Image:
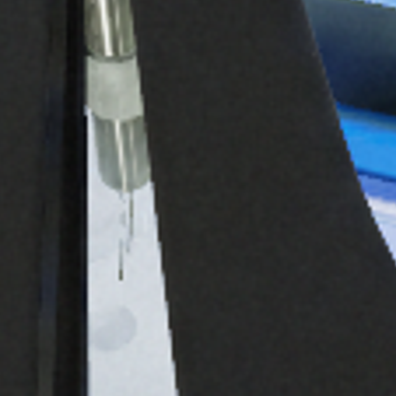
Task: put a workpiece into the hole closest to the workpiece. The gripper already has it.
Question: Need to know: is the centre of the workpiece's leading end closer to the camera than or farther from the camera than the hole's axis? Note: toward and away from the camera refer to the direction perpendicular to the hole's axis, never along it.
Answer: farther

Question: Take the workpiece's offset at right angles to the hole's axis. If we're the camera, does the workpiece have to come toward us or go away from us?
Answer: toward us

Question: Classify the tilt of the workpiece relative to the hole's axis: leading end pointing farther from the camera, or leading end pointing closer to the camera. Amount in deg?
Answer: farther, 1.1°

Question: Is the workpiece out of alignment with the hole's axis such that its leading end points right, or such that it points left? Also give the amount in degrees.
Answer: left, 1.2°

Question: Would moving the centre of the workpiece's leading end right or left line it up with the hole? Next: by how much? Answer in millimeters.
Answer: left, 1.7 mm

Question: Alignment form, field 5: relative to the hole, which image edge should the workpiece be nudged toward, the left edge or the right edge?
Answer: Left edge
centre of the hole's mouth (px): (108, 329)
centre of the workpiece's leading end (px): (125, 265)
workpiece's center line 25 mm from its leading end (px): (102, 37)
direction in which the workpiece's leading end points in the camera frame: [0.04, 0.60, 0.80]
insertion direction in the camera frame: [0.07, 0.61, 0.79]
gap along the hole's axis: 2.9 mm
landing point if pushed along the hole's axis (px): (128, 289)
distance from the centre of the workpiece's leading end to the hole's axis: 3.2 mm
